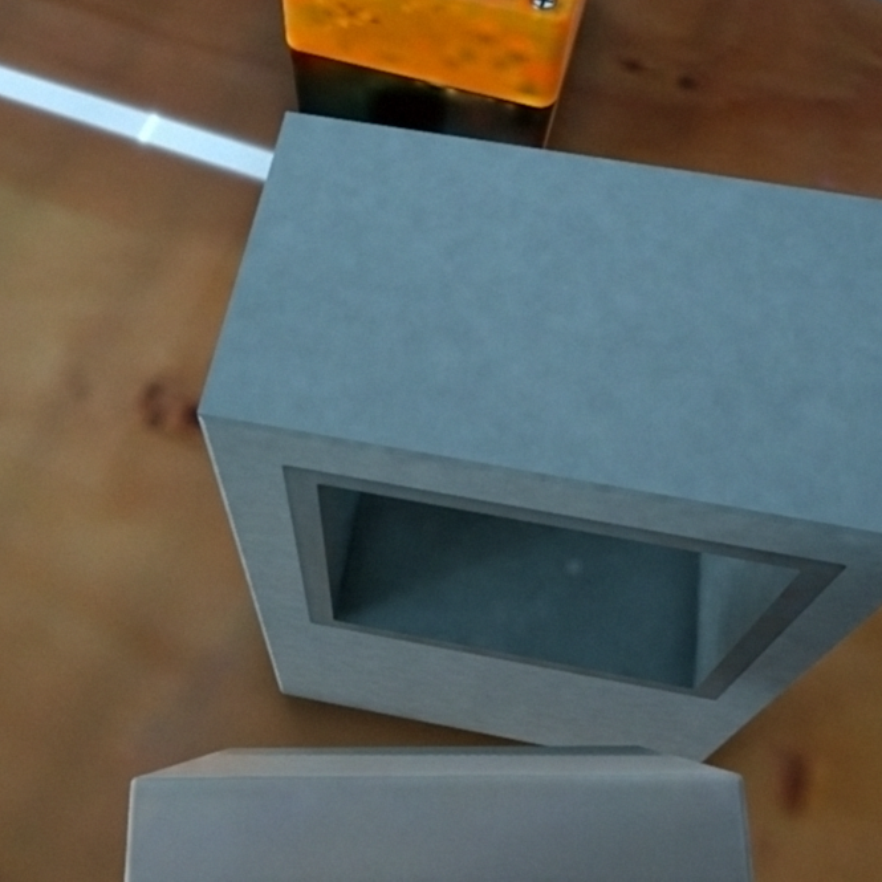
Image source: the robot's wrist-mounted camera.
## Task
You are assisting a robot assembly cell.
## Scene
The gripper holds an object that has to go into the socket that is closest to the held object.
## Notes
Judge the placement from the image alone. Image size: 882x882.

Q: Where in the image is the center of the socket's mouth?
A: (529, 599)
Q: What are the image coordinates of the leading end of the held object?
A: (433, 758)
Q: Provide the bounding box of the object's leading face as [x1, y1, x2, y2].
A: [130, 745, 744, 777]
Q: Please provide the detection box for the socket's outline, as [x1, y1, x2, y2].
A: [316, 483, 801, 689]
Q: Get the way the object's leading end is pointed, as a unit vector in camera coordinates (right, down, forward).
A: [-0.01, -0.93, 0.37]
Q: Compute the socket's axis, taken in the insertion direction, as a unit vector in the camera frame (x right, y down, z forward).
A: [0.18, -0.81, 0.55]
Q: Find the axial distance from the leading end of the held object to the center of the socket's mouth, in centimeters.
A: 2.8 cm
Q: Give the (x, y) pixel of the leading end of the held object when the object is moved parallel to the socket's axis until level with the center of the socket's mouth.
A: (468, 532)
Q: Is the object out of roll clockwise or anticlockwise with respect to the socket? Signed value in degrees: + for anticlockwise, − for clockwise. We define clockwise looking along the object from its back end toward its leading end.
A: +1
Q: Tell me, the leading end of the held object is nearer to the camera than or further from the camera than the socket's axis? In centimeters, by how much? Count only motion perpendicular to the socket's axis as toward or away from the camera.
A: nearer, 2.3 cm
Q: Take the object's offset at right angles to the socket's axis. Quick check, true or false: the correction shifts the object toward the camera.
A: False
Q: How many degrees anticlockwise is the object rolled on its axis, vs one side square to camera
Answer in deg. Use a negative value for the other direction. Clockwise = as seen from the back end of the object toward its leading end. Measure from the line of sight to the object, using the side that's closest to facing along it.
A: 0
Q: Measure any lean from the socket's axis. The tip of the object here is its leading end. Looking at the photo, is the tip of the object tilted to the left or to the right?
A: To the left.
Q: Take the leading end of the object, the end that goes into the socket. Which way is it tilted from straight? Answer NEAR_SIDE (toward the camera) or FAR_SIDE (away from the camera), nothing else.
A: NEAR_SIDE
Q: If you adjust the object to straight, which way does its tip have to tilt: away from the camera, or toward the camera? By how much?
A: Away from the camera, 13 degrees
